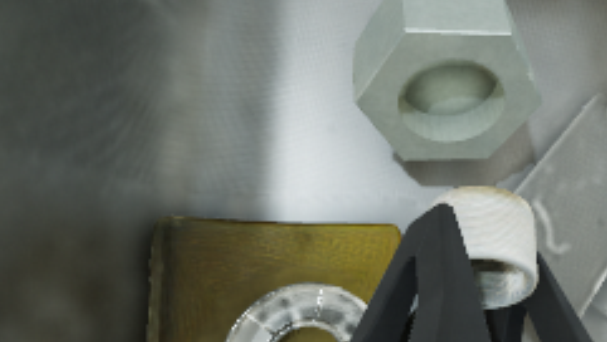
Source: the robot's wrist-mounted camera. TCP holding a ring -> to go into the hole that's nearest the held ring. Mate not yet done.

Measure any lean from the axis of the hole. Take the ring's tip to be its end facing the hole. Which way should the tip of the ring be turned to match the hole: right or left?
Left
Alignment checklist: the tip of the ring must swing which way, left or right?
left
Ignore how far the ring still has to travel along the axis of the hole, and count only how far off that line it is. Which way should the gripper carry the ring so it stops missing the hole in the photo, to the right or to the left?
It should carry it to the left.
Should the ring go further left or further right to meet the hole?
left
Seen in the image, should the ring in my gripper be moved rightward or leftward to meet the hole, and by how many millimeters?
Leftward, 2.4 mm
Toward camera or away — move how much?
8.9 mm toward the camera.
